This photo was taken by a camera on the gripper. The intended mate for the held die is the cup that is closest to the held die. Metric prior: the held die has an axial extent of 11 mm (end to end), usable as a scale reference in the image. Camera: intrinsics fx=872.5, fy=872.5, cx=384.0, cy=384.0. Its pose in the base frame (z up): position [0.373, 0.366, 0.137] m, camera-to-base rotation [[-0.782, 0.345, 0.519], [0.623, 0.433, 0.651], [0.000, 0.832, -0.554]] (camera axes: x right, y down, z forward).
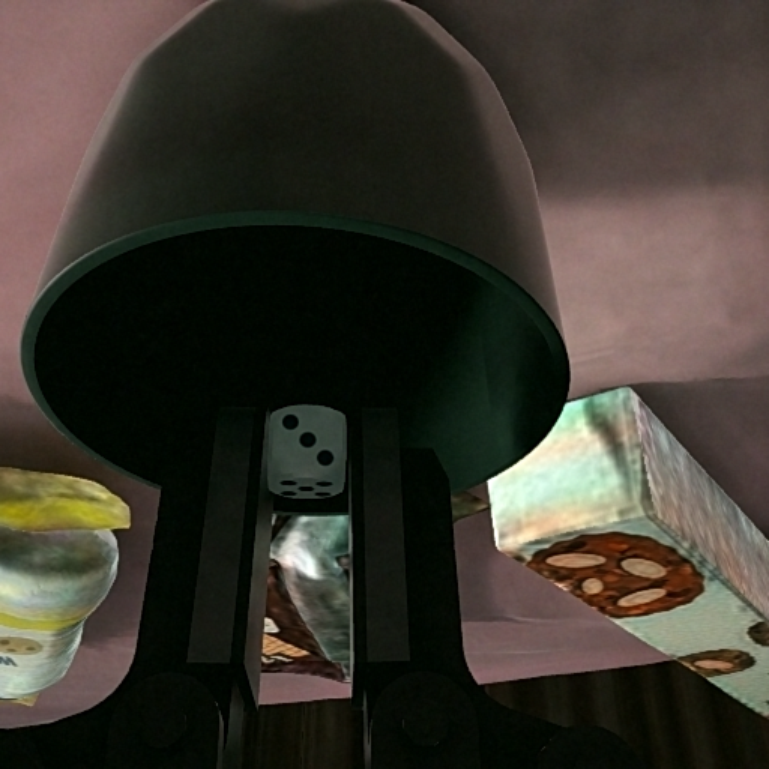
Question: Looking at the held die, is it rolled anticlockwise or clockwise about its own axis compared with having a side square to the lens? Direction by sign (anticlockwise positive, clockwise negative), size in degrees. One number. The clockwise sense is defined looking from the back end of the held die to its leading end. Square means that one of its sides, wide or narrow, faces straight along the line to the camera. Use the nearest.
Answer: -0.4
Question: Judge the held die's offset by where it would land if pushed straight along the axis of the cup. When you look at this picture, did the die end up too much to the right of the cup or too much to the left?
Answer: right
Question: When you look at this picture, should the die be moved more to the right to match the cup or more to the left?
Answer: left
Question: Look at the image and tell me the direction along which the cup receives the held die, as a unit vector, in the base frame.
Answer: [0.00, 0.00, -1.00]
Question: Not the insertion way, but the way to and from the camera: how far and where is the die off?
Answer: 1 mm too far from the camera
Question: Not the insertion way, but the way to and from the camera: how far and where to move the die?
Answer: 1 mm closer to the camera
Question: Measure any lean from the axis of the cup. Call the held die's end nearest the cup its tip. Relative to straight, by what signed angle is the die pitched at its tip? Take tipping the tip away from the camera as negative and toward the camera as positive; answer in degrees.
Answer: +10.0°
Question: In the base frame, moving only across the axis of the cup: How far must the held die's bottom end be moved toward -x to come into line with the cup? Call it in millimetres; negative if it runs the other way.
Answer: 0
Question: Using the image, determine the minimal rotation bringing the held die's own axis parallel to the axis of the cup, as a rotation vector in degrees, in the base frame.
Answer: [8, -6, 0]
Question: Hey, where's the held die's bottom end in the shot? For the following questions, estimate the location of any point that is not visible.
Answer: x=308, y=417
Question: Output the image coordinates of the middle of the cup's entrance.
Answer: x=300, y=403
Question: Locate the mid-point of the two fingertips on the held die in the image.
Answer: x=309, y=480
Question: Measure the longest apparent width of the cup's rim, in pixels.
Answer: 521 px
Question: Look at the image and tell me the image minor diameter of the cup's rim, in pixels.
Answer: 285 px
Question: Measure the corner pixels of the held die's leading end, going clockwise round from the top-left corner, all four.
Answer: x=270, y=402, x=347, y=404, x=343, y=431, x=271, y=429
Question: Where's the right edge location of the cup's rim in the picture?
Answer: x=548, y=417
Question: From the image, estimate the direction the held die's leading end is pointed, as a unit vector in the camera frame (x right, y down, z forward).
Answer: [-0.01, -0.92, 0.40]
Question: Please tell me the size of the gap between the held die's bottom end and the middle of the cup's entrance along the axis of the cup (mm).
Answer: 2 mm
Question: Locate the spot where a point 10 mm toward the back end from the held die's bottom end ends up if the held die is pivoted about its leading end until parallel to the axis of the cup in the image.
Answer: x=304, y=479
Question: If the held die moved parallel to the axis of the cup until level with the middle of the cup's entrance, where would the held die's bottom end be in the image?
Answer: x=308, y=407
